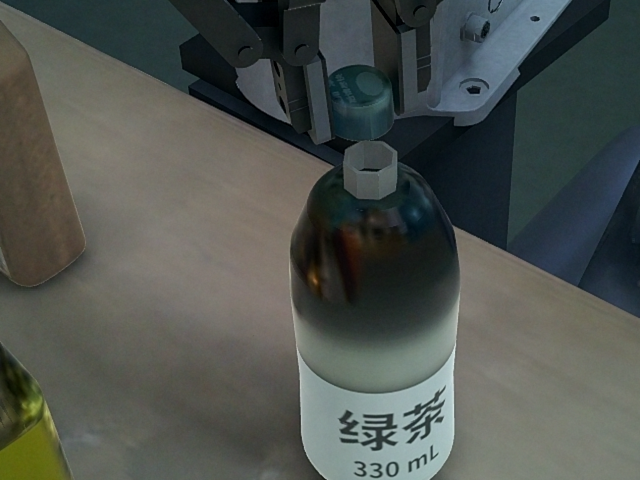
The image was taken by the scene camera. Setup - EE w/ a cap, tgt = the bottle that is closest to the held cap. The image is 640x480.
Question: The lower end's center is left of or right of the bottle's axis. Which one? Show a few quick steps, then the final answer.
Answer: Lower end at (360, 119), bottle at (370, 157)
Gap along the axis ≈ 17.7 mm
Pushed straight on, it lands at (362, 159)
Its miss has a component of 8.1 px left
Scale that way ≈ 2.82 px/mm
Offset = 8.1 / 2.82 = 2.9 mm
=> Left
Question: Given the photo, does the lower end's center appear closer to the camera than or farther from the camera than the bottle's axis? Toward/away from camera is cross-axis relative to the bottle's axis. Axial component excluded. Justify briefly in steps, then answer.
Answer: Lower end at (360, 119), bottle at (370, 157)
Gap along the axis ≈ 17.7 mm
Pushed straight on, it lands at (362, 159)
Its miss has a component of 2.1 px closer to the camera
Scale that way ≈ 1.79 px/mm
Offset = 2.1 / 1.79 = 1.2 mm
=> Closer
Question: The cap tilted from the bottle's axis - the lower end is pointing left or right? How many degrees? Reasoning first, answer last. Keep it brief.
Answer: Lower end at (360, 119)
10 mm back along its center line: (358, 97)
If it were straight, that would be at (360, 96)
The difference has a component of 1.3 px left
At about 2.95 px/mm, that's 1.3 / 2.95 = 0.4 mm
Its upper end leans asin(0.4 / 10) = 2° that way, so its lower end points right
=> Right, 2°
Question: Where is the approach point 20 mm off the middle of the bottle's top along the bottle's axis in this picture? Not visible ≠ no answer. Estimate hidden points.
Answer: (368, 112)
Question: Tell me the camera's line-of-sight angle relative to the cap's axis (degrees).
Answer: 50°
